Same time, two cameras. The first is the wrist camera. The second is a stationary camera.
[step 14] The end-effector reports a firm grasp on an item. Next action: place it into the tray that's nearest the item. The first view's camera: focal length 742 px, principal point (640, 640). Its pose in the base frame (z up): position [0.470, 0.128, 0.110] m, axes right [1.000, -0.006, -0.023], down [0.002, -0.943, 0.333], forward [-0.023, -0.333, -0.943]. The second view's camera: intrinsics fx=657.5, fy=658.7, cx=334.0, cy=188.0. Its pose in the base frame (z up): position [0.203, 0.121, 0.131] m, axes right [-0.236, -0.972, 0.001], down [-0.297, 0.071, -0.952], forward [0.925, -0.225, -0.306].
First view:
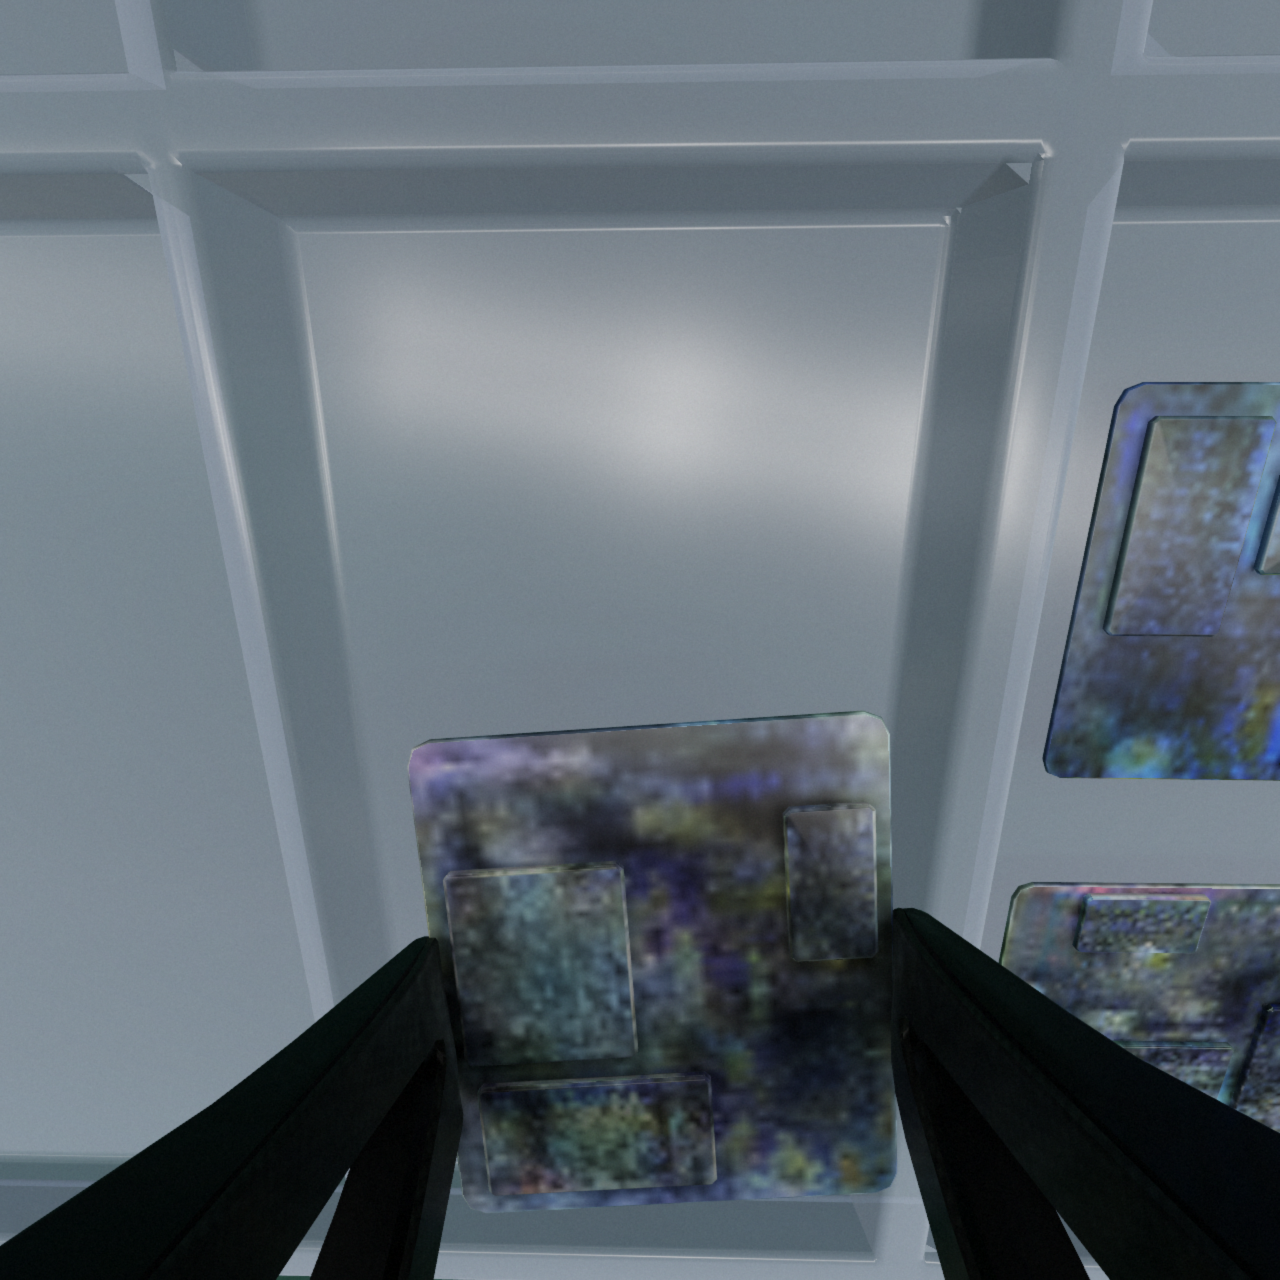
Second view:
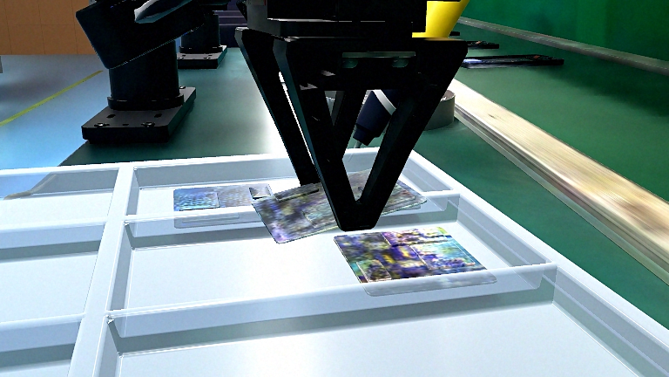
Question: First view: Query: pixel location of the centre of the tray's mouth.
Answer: (619, 855)
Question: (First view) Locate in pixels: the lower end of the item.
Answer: (663, 974)
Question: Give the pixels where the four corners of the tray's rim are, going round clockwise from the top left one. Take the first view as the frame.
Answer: (176, 160), (1049, 148), (878, 1262), (378, 1251)
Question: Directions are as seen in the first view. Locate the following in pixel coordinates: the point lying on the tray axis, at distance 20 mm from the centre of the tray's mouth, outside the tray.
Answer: (611, 958)
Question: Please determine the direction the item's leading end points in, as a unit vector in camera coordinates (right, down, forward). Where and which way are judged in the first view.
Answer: [0.01, -0.16, 0.99]
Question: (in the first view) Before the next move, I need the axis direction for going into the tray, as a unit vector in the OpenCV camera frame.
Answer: [0.02, -0.33, 0.94]
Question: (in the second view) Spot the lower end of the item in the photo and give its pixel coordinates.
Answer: (334, 202)
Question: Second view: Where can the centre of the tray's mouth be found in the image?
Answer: (321, 239)
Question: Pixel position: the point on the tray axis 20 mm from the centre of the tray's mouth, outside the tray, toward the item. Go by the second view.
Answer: (320, 196)
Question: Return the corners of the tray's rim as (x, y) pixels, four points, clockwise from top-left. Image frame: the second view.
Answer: (123, 220), (460, 193), (553, 262), (106, 310)
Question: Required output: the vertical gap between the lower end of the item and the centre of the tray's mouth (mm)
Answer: 14.5 mm
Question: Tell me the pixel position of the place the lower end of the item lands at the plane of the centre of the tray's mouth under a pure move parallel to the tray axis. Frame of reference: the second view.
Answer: (334, 232)
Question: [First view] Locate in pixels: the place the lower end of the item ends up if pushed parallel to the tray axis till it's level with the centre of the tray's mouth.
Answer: (662, 899)
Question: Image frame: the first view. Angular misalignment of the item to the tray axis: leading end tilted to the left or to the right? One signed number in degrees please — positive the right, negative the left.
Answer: -0.4
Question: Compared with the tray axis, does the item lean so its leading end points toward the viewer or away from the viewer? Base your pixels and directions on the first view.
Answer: away
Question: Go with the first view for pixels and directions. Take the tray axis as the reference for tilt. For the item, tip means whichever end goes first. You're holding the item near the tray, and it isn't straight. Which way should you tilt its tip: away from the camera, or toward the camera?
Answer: toward
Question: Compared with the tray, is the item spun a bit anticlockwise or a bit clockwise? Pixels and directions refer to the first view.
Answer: anticlockwise
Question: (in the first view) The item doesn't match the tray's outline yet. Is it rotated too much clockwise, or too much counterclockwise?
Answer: It's rotated too much counterclockwise.
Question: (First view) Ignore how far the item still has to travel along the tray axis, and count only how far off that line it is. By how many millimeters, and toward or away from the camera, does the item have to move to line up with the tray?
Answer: 7.3 mm toward the camera.
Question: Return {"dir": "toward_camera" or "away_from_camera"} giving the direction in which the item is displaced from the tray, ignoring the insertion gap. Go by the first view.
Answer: {"dir": "away_from_camera"}
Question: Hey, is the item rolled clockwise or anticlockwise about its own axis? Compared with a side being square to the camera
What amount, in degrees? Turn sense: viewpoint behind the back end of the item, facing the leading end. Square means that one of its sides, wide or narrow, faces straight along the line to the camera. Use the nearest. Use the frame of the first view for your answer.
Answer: anticlockwise, 2.1 deg
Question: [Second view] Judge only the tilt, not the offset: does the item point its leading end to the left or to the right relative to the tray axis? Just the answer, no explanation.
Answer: right
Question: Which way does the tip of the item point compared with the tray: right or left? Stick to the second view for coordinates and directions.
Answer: Right
